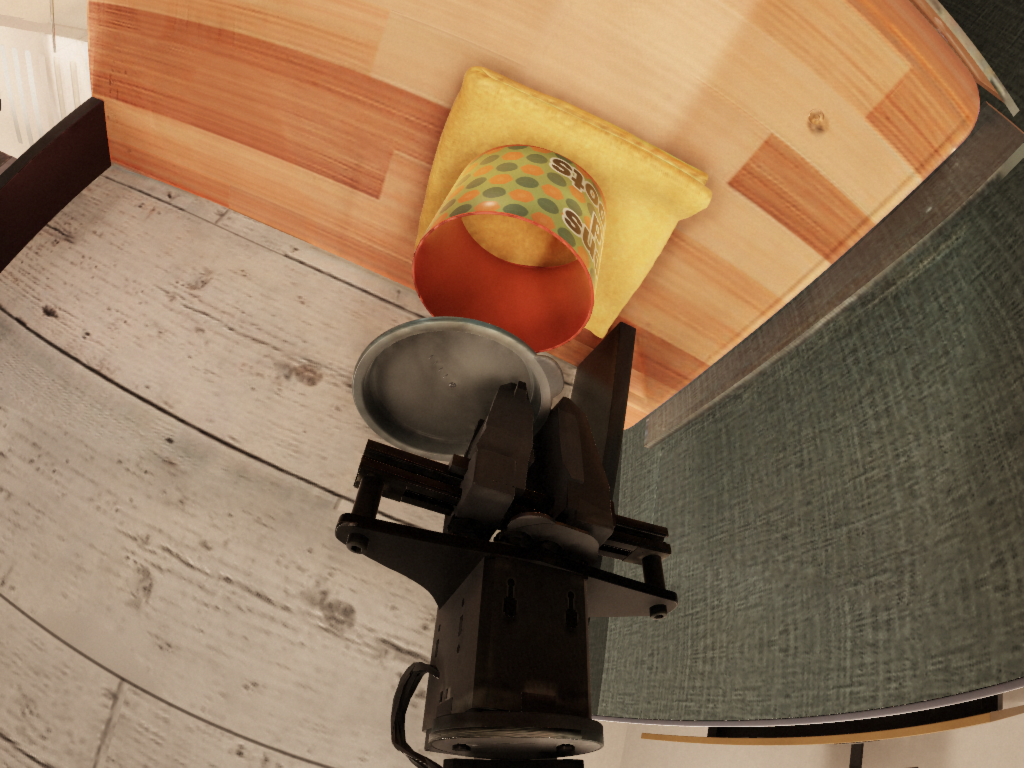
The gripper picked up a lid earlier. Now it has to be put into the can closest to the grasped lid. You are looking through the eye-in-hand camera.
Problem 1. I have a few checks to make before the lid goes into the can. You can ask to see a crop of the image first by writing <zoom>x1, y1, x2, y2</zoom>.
<zoom>250, 190, 640, 580</zoom>
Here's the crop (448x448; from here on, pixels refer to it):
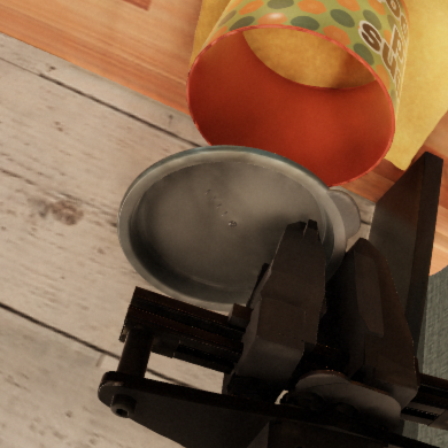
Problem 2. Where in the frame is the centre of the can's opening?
[287, 116]
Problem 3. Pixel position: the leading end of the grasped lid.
[232, 226]
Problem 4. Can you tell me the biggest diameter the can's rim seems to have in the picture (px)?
208 px
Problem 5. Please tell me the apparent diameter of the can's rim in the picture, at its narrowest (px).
151 px
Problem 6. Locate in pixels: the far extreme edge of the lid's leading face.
[215, 285]
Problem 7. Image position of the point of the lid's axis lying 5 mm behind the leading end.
[231, 238]
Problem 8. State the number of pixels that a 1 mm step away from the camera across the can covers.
2.4
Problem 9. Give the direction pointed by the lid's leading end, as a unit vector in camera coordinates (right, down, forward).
[-0.02, -0.70, 0.72]
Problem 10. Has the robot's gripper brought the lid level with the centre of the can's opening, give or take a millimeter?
no
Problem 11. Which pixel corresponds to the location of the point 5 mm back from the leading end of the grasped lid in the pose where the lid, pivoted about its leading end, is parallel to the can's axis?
[227, 239]
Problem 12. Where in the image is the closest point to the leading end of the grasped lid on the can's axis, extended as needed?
[261, 187]
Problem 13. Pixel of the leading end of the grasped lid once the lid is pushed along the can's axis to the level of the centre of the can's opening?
[258, 157]
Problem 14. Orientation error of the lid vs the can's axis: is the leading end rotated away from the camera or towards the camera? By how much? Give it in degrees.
away, 12 degrees
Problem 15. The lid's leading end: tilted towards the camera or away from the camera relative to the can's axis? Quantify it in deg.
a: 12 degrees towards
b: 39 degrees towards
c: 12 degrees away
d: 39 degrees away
c
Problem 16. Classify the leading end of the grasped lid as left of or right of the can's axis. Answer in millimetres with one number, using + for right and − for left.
-4.0
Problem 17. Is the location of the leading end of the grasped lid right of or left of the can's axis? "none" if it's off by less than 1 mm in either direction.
left
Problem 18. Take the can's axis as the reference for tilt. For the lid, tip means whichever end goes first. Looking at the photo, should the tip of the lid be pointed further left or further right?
It should be pointed further right.
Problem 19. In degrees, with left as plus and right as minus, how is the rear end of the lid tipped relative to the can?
-11°
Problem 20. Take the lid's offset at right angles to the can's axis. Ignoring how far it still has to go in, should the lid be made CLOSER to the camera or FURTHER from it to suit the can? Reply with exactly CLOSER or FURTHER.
CLOSER
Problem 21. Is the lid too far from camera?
Yes
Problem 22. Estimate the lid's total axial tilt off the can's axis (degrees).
16 degrees
